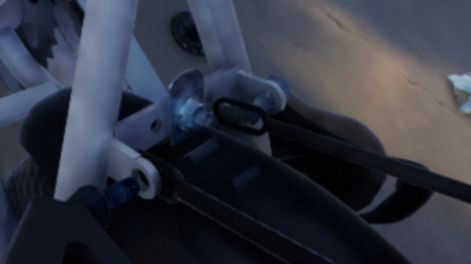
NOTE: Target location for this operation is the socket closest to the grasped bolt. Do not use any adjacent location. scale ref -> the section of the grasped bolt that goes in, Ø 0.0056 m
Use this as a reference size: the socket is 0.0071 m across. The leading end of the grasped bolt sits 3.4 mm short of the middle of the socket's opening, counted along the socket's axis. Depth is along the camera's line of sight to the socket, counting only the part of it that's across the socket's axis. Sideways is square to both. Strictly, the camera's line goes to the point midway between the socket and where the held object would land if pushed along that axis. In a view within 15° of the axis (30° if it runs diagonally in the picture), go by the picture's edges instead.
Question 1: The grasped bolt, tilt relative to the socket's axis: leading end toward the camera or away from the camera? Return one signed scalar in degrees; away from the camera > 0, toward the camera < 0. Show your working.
If it were straight, the grasped bolt would be seen about 58° from end-on
It's seen about 41° from end-on
Its rear end leans 58 - 41 = 17° toward the camera, so its leading end points away from the camera
=> 17

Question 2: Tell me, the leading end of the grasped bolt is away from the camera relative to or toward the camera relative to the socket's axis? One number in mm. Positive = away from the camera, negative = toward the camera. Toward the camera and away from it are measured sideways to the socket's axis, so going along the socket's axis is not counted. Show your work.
Leading end at [131, 186], socket at [140, 180]
Gap along the axis ≈ 3.4 mm
Pushed straight in, it lands at [140, 180]
Its miss has a component of 0.4 px away from the camera
Scale that way ≈ 1.9 px/mm
Offset = 0.4 / 1.9 = 0.2 mm
=> 0.2
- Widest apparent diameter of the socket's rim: 25 px
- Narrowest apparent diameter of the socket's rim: 14 px
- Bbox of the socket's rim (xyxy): [131, 168, 149, 191]
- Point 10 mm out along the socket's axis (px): [115, 196]
